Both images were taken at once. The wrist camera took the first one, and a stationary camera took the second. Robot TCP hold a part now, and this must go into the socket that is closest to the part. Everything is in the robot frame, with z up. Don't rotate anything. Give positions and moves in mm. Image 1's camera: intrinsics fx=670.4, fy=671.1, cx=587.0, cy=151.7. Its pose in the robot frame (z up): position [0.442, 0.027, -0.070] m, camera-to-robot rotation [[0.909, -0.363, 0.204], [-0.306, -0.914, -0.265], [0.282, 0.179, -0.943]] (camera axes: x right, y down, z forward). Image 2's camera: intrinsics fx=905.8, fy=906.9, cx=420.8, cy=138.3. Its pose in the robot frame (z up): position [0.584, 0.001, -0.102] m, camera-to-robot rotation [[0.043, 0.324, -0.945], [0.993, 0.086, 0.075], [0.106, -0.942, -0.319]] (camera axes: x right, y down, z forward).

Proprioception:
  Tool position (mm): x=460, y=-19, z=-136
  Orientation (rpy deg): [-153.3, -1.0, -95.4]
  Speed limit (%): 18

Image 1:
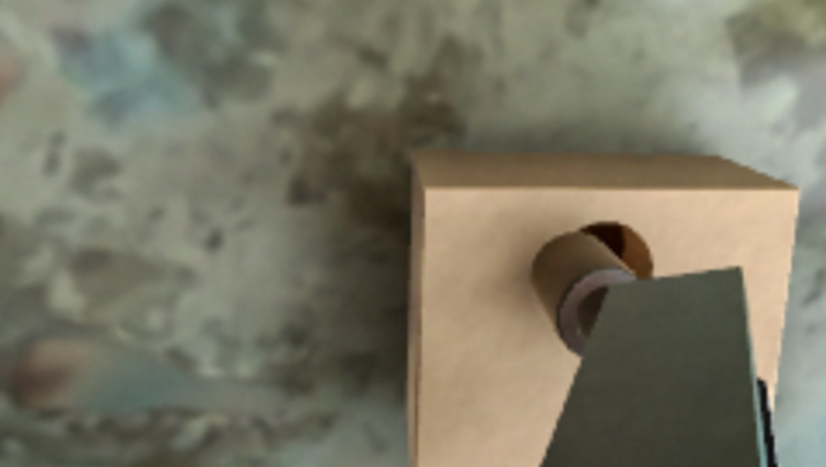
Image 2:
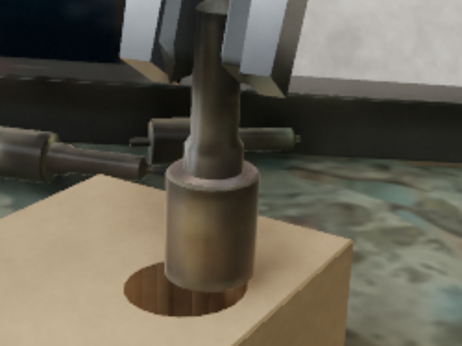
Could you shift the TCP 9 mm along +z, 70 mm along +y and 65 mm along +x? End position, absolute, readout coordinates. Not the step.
x=525, y=51, z=-127

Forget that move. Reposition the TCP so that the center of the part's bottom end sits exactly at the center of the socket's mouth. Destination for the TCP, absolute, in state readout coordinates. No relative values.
x=465, y=-22, z=-136
